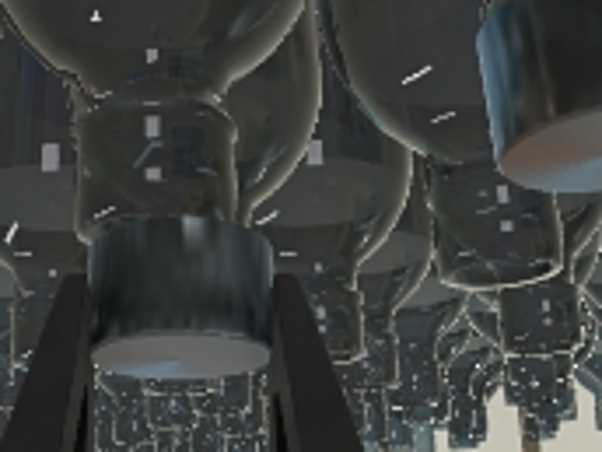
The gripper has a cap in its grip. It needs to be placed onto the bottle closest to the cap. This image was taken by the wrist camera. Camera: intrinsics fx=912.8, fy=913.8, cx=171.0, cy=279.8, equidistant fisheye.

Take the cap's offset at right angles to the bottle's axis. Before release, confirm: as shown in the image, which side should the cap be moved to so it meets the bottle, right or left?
Left
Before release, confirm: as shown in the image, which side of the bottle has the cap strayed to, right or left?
Right
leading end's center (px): (180, 252)
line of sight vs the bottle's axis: 72 degrees
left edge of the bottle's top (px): (75, 236)
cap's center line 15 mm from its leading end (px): (181, 346)
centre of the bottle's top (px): (155, 235)
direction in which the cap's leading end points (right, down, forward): [0.00, -0.94, 0.33]
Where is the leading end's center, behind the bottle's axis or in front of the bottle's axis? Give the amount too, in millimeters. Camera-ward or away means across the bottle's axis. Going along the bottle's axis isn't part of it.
behind, 2 mm
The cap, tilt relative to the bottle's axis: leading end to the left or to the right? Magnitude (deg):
right, 1 degree
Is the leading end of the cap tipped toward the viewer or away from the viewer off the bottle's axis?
away
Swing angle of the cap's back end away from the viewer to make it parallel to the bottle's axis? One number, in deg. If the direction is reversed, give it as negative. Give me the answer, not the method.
4
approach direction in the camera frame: [-0.02, -0.97, 0.25]
